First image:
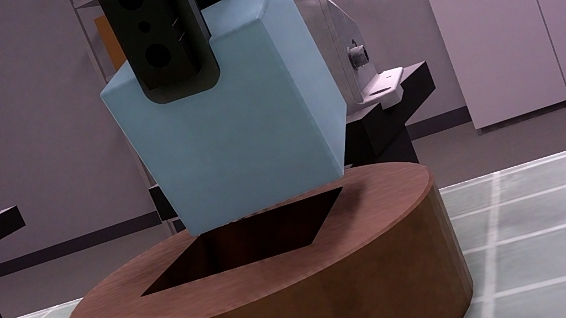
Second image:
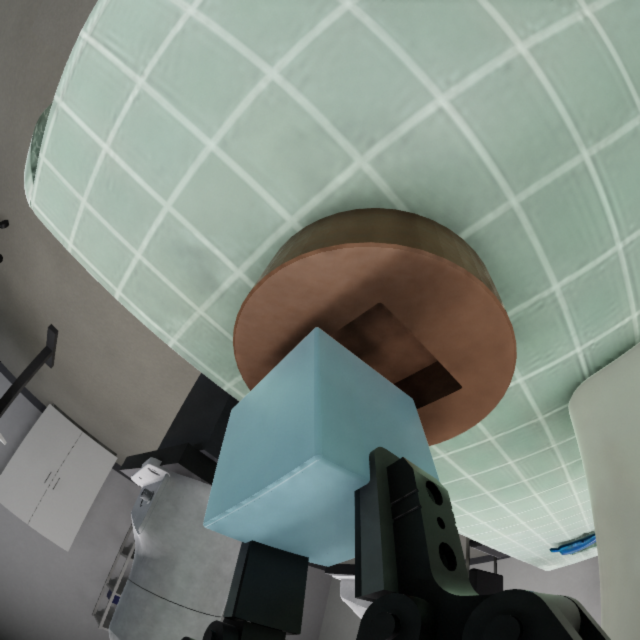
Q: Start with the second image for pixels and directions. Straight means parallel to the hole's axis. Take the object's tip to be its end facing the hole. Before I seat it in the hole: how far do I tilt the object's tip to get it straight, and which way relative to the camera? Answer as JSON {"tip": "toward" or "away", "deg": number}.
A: {"tip": "toward", "deg": 10}
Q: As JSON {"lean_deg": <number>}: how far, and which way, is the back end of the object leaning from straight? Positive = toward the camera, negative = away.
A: {"lean_deg": 10}
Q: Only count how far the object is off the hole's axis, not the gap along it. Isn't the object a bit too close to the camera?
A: No
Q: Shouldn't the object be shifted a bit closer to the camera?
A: Yes
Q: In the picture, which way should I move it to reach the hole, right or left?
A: right
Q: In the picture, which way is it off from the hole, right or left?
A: left
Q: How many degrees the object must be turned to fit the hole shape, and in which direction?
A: 2° clockwise
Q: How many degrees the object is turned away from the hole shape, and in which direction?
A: 2° counterclockwise
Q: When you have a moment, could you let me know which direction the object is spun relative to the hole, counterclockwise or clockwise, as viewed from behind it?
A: Counterclockwise
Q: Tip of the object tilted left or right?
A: Left
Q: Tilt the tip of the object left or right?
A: Right
